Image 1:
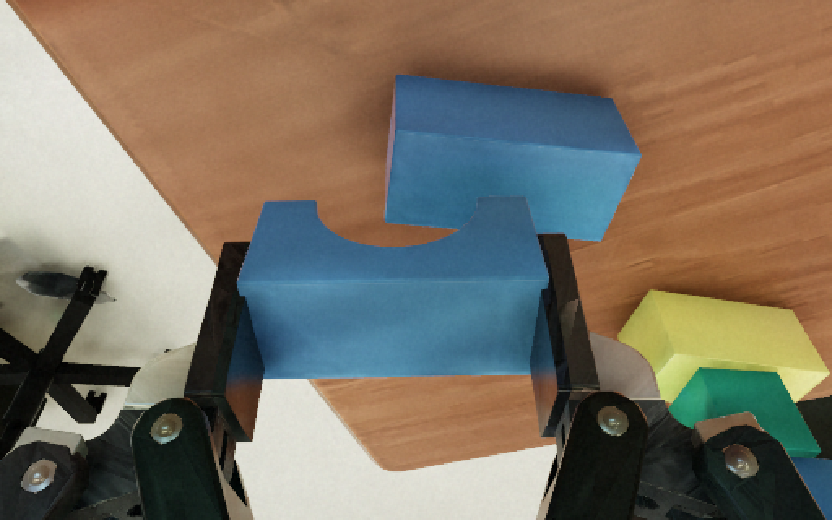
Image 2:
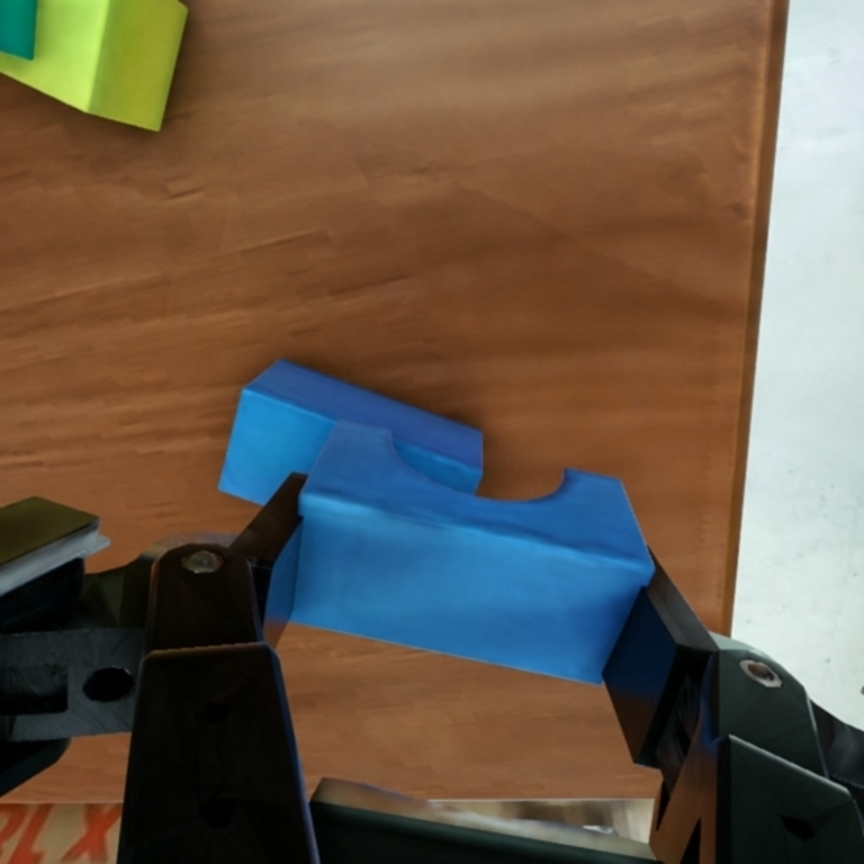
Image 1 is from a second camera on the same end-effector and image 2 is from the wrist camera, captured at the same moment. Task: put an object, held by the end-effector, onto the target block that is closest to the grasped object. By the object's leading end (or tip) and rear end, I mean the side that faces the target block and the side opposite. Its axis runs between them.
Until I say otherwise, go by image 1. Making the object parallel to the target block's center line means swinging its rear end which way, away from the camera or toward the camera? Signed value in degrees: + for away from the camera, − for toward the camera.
5.1

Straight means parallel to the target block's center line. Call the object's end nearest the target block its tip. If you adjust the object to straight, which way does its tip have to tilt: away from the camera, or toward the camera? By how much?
Toward the camera, 5.1 degrees

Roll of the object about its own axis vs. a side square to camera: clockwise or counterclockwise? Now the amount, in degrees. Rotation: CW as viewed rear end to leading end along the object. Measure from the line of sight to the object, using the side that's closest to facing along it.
2.8° counterclockwise

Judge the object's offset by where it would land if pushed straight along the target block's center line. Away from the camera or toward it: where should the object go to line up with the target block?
Toward it

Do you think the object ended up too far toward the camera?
No

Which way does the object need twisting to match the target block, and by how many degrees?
Clockwise, 8.2°

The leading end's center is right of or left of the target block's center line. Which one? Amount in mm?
28.7 mm left
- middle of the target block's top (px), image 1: [507, 191]
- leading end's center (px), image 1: [397, 246]
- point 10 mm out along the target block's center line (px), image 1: [513, 216]
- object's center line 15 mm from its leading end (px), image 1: [396, 287]
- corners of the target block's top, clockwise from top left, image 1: [394, 128], [644, 154], [602, 243], [382, 224]
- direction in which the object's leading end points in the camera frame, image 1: [-0.01, -0.63, 0.78]
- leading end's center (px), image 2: [465, 504]
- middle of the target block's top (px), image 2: [347, 482]
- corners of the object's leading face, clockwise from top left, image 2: [338, 417], [621, 477], [579, 582], [323, 529]
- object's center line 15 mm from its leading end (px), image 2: [462, 546]
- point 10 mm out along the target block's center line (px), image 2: [337, 501]
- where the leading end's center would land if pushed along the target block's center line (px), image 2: [466, 480]
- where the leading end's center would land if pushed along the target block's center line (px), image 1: [397, 215]
